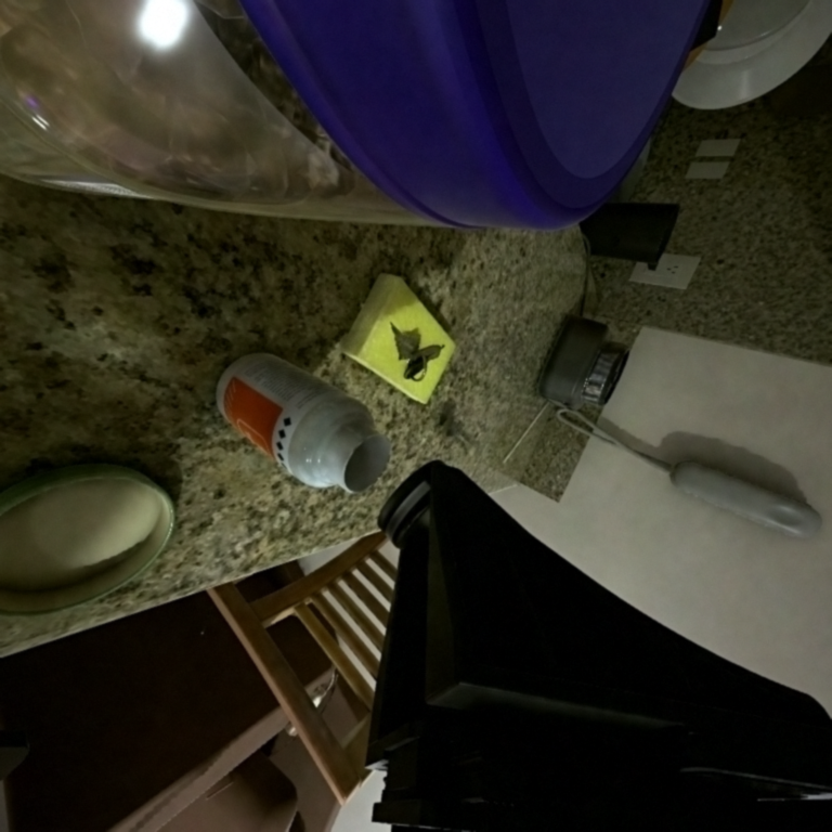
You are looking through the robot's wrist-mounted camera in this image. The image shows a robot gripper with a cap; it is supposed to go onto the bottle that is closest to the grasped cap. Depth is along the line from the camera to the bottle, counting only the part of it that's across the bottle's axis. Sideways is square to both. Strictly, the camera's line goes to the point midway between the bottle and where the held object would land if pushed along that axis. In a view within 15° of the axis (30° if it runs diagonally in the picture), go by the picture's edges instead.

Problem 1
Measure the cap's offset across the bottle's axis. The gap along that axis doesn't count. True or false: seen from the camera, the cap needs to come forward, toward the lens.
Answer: True
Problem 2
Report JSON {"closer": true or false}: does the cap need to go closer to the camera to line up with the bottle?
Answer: {"closer": true}
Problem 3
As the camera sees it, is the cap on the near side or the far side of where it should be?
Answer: the far side
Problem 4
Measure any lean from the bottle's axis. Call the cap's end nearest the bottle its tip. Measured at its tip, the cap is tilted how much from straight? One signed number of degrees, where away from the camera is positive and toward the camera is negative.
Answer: -10°
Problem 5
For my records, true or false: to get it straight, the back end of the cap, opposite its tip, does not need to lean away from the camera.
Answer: True
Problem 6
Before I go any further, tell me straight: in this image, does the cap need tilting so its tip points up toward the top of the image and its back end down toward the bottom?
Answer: No
